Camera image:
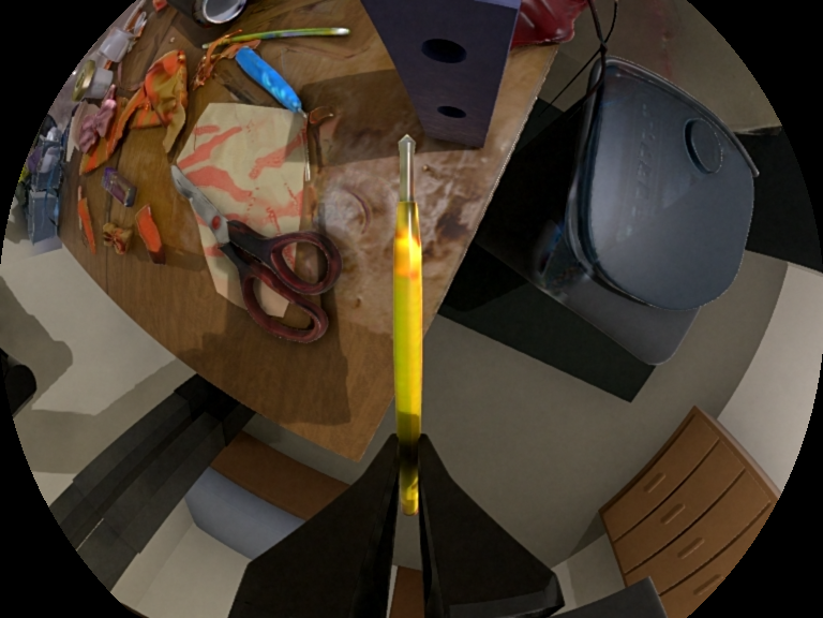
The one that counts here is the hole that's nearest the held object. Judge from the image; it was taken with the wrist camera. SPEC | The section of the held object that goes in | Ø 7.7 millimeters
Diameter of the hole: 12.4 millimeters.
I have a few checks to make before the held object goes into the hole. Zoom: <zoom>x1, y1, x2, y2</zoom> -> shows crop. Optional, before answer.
<zoom>310, 0, 550, 240</zoom>
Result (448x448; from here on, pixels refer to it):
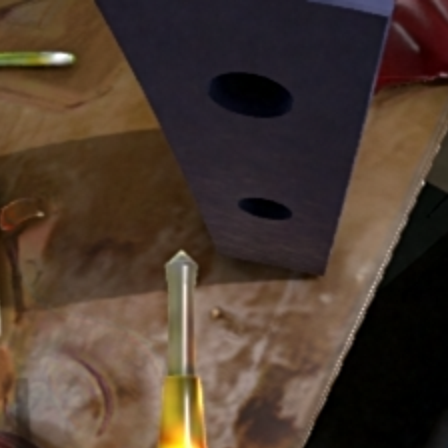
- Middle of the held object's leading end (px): (181, 250)
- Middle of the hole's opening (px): (250, 96)
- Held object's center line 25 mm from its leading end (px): (181, 422)
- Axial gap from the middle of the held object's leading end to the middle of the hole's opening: 26.2 mm
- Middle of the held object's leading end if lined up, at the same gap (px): (212, 249)
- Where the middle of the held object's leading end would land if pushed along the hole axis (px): (219, 101)
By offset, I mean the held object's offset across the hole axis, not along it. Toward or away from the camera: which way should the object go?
Toward the camera
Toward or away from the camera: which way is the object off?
Away from the camera
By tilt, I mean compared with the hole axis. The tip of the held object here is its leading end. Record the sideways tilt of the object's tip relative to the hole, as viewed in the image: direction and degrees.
Left, 12°
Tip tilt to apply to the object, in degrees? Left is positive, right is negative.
-12°
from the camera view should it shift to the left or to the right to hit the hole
to the right
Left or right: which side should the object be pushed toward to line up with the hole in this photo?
right
